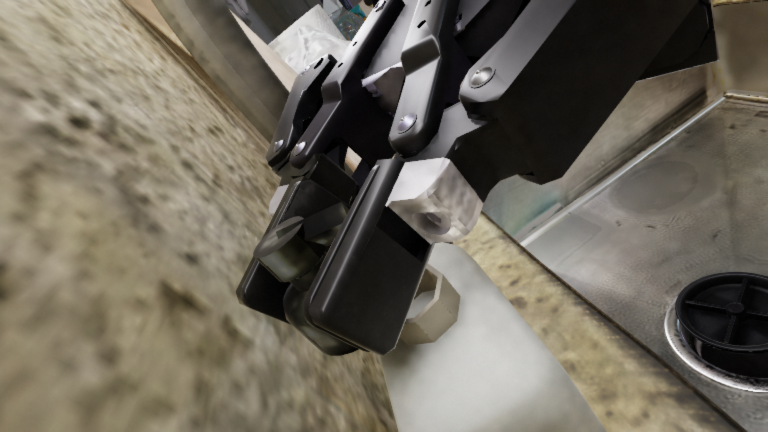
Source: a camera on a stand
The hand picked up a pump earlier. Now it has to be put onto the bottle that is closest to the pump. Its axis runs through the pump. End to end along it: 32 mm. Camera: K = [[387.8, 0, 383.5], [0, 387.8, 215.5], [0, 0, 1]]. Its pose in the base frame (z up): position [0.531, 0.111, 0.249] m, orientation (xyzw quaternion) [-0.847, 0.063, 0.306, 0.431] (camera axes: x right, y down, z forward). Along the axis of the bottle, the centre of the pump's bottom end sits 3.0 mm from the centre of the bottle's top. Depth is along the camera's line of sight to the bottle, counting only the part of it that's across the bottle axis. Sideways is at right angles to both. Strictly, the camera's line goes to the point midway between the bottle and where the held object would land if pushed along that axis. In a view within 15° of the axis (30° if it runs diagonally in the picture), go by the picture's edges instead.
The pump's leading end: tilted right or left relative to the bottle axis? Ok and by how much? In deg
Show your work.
Leading end at [356, 317]
30 mm back along its center line: [278, 237]
If it were straight, that would be at [276, 240]
The difference has a component of 3.0 px right
At about 4.56 px/mm, that's 3.0 / 4.56 = 0.7 mm
Its top leans asin(0.7 / 30) = 1° that way, so its leading end points left
Answer: Left, 1 deg
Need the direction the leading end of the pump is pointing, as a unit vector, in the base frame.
[-0.01, -0.02, -1.00]
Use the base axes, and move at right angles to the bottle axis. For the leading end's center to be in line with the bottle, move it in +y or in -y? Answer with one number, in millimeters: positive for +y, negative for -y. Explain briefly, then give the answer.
Move right ≈ 13.8 mm, along [0.75, 0.66, 0.00]
Move away from the camera ≈ -5.1 mm, along [-0.66, 0.75, 0.00]
y: 13.8 × 0.66 + -5.1 × 0.75 = 5.3 mm
Answer: 5.3
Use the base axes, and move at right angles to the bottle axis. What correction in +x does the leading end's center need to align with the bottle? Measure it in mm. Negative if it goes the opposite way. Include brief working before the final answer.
Move right ≈ 13.8 mm, along [0.75, 0.66, 0.00]
Move away from the camera ≈ -5.1 mm, along [-0.66, 0.75, 0.00]
x: 13.8 × 0.75 + -5.1 × -0.66 = 13.7 mm
Answer: 13.7
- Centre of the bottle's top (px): [409, 293]
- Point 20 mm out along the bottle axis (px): [363, 242]
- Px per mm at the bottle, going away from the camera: 2.4
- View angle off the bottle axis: 53 deg
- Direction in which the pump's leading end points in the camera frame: [0.56, 0.71, 0.43]
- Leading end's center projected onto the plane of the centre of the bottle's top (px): [363, 323]
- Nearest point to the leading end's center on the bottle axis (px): [403, 286]
